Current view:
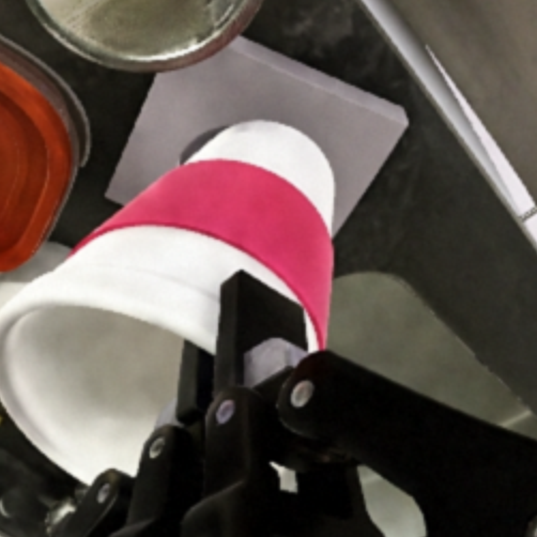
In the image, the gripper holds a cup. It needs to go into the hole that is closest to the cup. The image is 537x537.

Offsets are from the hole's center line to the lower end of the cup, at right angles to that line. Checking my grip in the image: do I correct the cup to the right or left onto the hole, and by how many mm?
Left, 12.7 mm

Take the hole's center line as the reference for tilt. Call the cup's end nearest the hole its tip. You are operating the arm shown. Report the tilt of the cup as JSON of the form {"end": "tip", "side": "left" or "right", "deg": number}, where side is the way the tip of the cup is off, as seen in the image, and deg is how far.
{"end": "tip", "side": "right", "deg": 10}

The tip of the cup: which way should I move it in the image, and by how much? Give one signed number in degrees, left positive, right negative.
10°

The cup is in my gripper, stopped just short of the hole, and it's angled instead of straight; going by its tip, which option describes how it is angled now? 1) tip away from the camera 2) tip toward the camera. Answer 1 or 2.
1

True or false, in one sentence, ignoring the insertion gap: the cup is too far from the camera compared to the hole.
False, it is not too far from the camera.

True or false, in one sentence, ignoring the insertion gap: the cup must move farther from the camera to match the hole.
True, it must move farther from the camera.
